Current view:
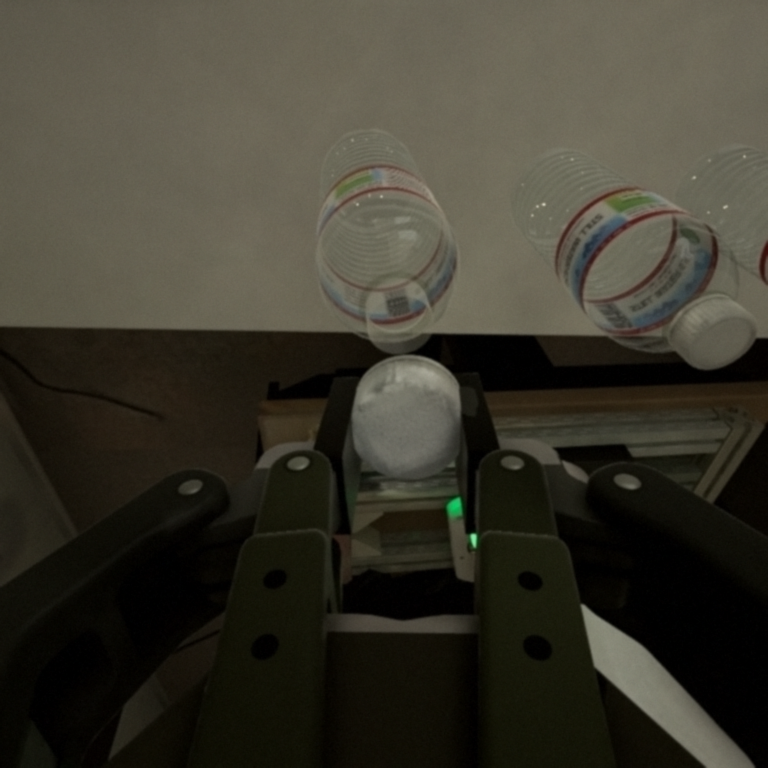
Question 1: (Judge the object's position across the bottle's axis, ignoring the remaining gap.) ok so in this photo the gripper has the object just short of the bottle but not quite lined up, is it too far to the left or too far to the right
too far to the left
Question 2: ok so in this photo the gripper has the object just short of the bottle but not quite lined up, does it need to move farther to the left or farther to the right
farther to the right
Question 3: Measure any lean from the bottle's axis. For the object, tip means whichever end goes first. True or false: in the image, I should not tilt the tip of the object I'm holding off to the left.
False
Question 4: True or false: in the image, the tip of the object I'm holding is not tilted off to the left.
True
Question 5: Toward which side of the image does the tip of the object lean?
Right
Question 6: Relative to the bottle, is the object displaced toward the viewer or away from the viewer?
Toward the viewer
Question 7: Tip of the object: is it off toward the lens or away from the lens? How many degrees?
Away from the lens, 14°
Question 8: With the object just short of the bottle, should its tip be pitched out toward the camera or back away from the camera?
Out toward the camera
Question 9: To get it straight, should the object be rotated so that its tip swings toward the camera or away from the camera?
Toward the camera
